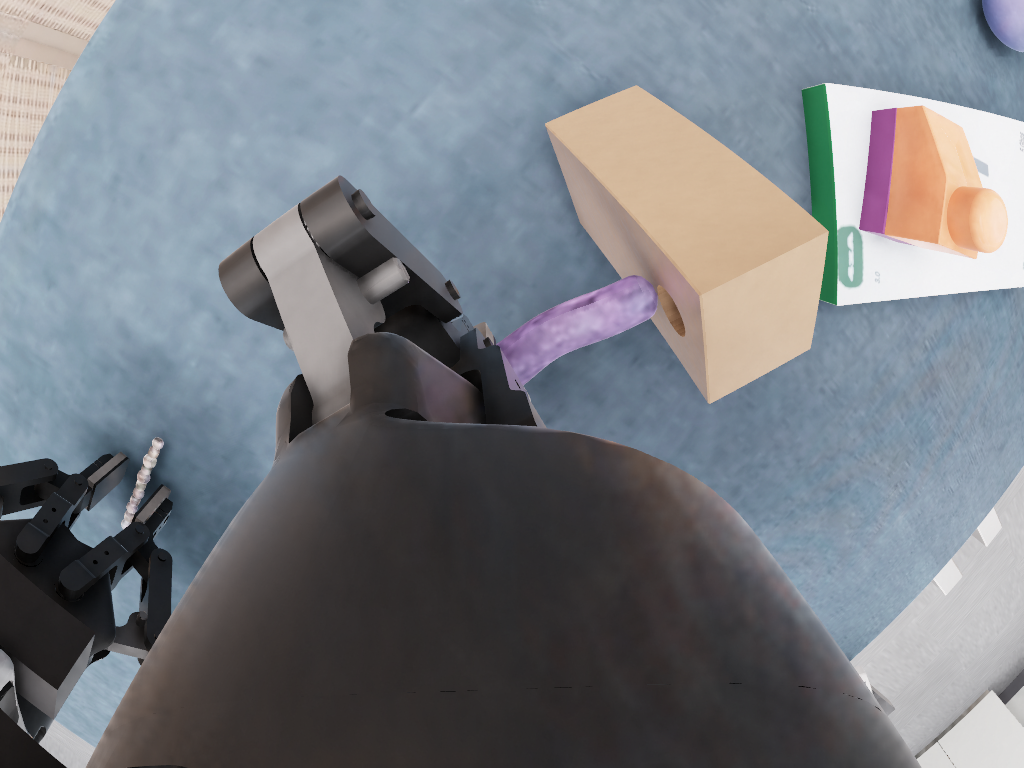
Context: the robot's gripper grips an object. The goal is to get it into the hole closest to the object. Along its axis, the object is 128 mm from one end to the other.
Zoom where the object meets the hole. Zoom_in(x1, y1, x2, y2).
zoom_in(530, 170, 740, 380)
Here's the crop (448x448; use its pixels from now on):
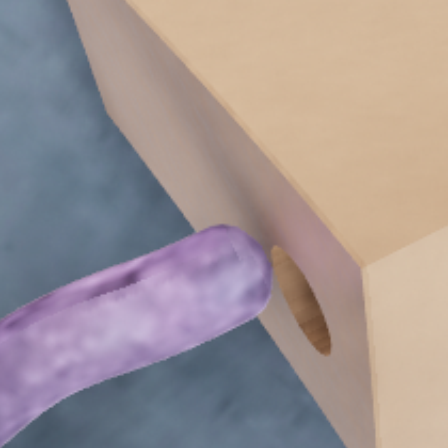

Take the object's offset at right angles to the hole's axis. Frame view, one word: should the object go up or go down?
down

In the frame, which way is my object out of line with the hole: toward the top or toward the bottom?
top

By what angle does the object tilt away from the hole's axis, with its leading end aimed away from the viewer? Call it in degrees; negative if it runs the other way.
-11

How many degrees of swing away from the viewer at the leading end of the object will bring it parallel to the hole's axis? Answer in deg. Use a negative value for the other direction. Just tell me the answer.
11
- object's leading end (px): (268, 258)
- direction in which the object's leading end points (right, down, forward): [0.88, -0.38, -0.28]
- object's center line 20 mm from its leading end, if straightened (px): (145, 319)
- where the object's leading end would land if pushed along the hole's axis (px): (277, 254)
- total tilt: 12°
